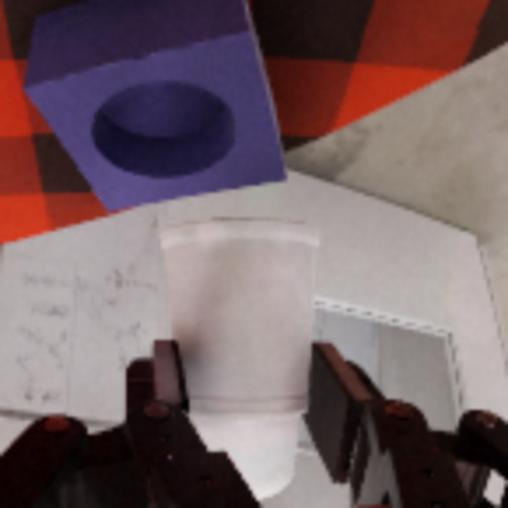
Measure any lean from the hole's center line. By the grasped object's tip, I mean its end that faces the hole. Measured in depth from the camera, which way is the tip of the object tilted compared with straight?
Toward the camera
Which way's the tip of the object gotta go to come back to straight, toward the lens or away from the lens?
Away
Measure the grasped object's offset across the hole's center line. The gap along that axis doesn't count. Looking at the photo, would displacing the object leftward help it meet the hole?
Yes
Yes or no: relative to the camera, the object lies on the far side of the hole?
No
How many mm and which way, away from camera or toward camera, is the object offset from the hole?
3.6 mm toward the camera.
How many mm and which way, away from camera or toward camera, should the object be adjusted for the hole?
3.6 mm away from the camera.
